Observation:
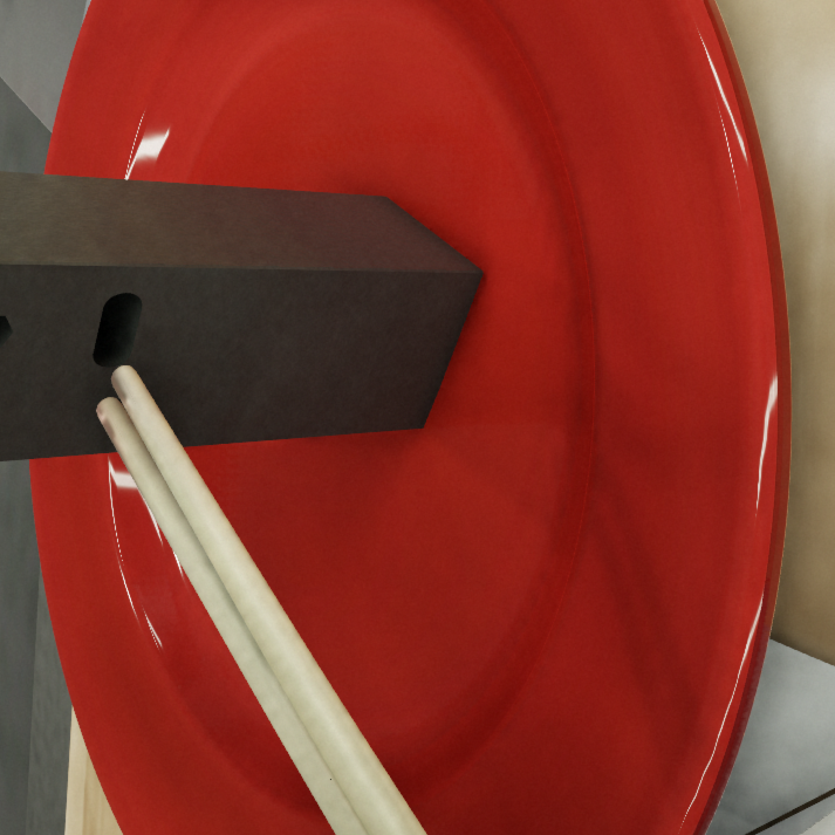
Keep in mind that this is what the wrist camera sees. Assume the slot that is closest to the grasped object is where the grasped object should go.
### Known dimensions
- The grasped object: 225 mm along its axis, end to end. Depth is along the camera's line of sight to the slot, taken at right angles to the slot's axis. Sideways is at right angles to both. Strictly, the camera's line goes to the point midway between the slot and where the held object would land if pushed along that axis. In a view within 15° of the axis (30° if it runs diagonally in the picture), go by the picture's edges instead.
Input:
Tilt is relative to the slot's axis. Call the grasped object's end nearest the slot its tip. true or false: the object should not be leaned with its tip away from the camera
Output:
false
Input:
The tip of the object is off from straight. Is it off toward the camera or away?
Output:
toward
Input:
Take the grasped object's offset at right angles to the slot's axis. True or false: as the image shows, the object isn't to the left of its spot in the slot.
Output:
False
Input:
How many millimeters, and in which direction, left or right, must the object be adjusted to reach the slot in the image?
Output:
5.0 mm, right
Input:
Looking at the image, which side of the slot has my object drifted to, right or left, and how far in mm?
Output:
Left, 5.0 mm
